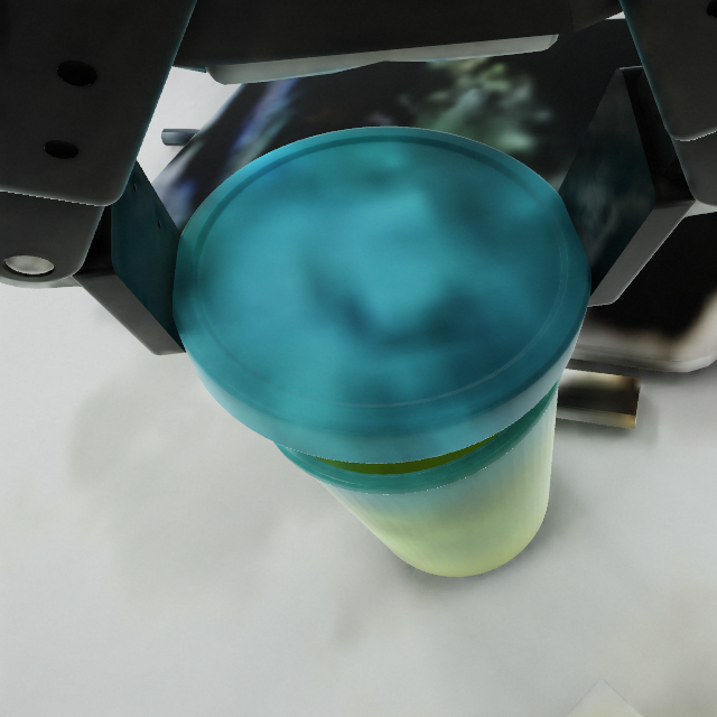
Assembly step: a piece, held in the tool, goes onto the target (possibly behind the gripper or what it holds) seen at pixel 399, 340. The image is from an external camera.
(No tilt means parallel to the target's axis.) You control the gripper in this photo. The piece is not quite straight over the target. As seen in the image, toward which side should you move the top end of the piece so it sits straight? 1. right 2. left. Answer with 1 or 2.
2

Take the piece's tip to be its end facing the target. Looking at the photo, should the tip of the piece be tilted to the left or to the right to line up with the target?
To the right.

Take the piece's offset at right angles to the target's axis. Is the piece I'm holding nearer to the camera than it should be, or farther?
It's nearer than it should be.
